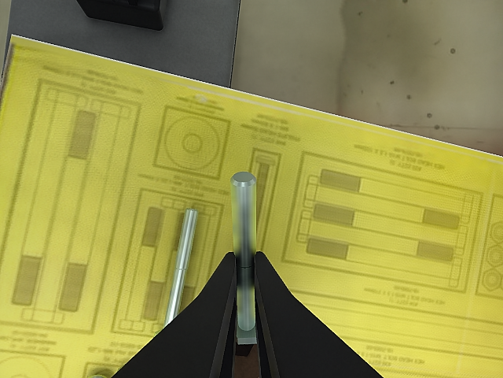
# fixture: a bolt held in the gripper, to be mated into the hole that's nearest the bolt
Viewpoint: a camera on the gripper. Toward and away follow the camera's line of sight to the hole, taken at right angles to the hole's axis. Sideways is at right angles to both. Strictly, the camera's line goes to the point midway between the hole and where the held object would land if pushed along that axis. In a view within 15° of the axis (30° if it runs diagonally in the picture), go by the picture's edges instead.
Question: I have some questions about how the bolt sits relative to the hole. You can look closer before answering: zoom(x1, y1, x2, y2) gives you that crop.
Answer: zoom(180, 208, 350, 378)
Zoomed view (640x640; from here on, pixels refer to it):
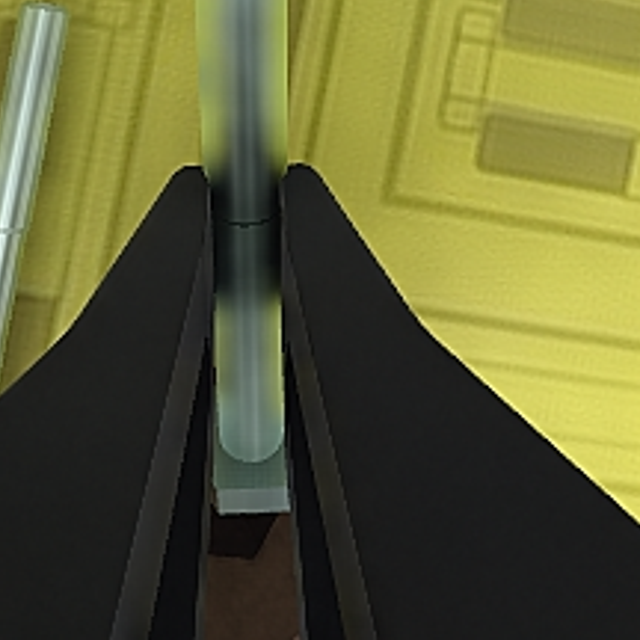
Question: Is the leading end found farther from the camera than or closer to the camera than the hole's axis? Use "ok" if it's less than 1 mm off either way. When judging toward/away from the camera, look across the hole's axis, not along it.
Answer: Closer
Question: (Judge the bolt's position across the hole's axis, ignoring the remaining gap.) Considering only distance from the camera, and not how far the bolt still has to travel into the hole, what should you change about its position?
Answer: Move it farther from the camera
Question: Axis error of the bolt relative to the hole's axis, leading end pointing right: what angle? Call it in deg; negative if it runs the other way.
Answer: 14
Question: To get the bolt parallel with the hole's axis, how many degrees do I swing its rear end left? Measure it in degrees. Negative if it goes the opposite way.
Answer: -14
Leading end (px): [252, 460]
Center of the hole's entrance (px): [218, 495]
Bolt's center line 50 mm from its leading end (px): [244, 128]
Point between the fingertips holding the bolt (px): [246, 215]
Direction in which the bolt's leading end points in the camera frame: [0.01, 0.83, 0.55]
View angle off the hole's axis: 33°
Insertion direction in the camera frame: [-0.26, 0.80, 0.54]
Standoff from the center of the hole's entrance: 10.7 mm
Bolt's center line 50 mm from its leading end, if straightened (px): [392, 143]
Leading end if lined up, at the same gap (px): [240, 443]
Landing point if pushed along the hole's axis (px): [229, 512]
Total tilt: 15°
